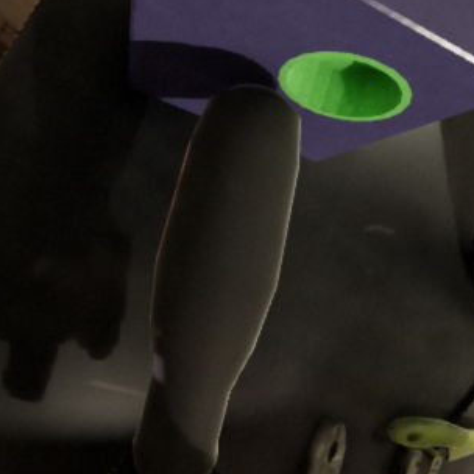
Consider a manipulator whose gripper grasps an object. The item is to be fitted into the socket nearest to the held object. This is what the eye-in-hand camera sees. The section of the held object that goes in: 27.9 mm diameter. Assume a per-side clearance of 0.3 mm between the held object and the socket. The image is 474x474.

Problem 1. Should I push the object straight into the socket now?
Not yet. Move the object 20 mm to the right and 3 mm toward the viewer. Then slide it straight in.
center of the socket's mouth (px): x=341, y=91
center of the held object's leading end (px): x=259, y=96
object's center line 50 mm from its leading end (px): x=211, y=278
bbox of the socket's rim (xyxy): [286, 57, 401, 117]
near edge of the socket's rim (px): x=357, y=60
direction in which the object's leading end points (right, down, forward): [0.26, -0.96, -0.09]
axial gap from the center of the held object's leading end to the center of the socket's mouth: 5 mm
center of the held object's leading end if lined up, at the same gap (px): x=335, y=110
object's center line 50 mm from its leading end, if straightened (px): x=207, y=277
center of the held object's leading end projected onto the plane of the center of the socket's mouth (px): x=265, y=77
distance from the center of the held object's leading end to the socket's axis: 20 mm
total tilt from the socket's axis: 1°
